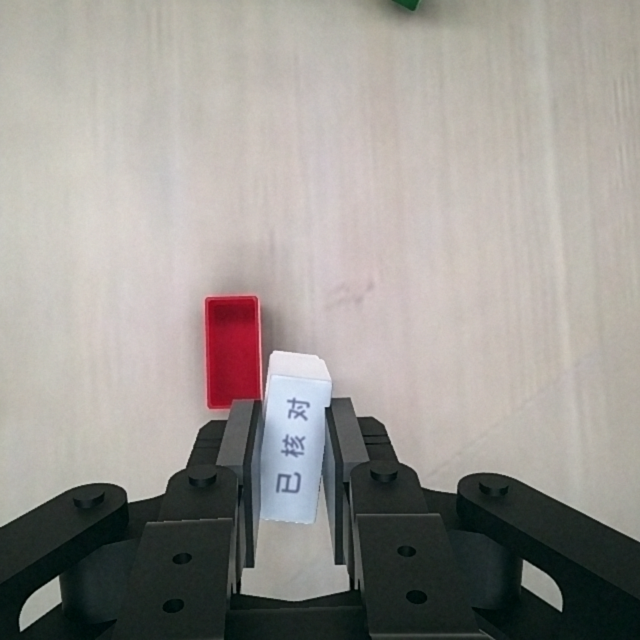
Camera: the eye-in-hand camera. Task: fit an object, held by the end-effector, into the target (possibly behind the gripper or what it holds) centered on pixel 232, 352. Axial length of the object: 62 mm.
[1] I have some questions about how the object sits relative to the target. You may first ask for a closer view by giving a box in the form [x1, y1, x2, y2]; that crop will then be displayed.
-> [140, 260, 460, 580]
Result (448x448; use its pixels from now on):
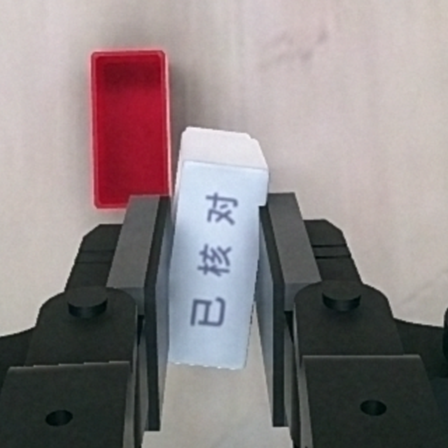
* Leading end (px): [208, 203]
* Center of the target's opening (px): [129, 129]
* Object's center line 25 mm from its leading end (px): [210, 224]
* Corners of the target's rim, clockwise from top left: [94, 55], [161, 53], [165, 202], [98, 205]
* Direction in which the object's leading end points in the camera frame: [-0.06, -0.03, 1.00]
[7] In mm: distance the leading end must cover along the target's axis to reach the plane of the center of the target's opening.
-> Can't tell exactly from nearly end-on: about 0 to 16 mm. A side view would help.
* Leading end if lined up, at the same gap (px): [128, 128]
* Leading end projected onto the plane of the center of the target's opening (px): [208, 202]
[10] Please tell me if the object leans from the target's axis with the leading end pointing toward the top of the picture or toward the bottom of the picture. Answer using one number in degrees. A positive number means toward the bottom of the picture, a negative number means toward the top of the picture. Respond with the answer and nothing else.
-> -5
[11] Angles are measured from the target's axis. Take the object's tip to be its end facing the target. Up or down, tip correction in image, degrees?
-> Down 5°
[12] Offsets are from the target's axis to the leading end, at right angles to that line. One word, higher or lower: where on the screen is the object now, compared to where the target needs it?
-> lower
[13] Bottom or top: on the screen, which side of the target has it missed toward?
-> bottom
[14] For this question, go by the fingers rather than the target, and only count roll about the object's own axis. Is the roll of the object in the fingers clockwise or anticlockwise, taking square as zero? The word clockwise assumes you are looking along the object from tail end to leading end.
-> Clockwise
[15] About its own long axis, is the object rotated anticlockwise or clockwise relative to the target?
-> Clockwise
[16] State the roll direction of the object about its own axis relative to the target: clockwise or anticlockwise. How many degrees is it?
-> 9° clockwise
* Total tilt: 5°
